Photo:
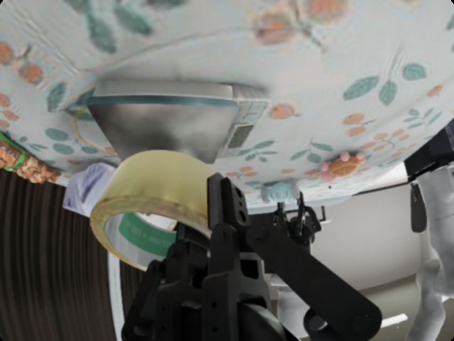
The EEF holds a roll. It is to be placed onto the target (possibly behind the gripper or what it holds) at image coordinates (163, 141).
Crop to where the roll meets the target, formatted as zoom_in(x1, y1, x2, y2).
zoom_in(20, 0, 290, 270)
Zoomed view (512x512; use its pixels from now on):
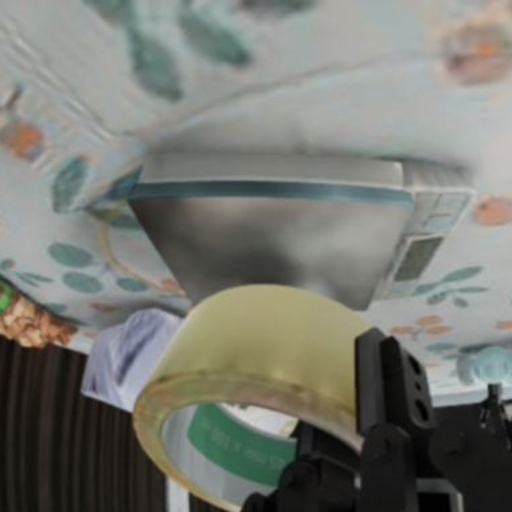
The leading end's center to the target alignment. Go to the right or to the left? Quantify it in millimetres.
Left, 8 mm
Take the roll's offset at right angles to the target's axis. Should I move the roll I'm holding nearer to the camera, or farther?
I should move it nearer.
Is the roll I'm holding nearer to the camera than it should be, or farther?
It's farther than it should be.
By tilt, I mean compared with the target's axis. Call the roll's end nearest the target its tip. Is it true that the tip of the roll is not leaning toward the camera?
Yes
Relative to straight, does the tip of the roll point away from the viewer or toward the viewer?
away
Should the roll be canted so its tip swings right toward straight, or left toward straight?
Left
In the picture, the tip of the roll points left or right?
right
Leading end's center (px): x=285, y=386
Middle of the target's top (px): x=272, y=267
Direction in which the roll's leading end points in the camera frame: [-0.01, -0.60, 0.80]
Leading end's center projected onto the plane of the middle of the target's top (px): x=289, y=284
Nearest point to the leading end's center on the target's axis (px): x=264, y=378
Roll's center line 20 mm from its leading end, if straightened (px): x=285, y=433
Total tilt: 34°
